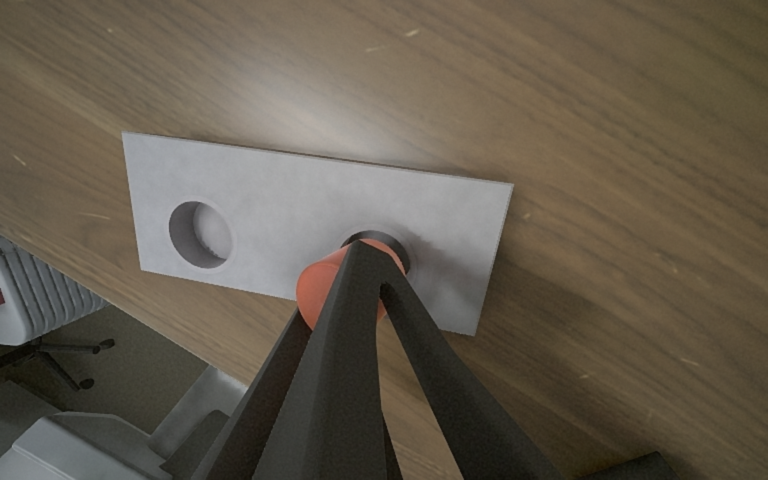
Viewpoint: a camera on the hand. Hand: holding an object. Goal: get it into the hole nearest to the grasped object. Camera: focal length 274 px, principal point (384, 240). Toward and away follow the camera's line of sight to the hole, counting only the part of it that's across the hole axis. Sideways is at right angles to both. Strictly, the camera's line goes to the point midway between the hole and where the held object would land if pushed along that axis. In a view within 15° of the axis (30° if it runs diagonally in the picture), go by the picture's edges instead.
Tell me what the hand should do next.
Tilt the object's back end 15 degrees to the right and 9 degrees toward the viewer, pivoting on its leading end. Shift the object 0.002 m away from the viewer. Then slide it straight in.
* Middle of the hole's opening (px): (372, 266)
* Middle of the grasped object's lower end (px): (371, 274)
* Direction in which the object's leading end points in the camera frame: [0.44, -0.26, 0.86]
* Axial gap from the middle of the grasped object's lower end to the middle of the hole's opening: 0.010 m
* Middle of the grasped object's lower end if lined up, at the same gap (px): (367, 276)
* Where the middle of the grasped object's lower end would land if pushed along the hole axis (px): (376, 264)
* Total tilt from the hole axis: 17 degrees
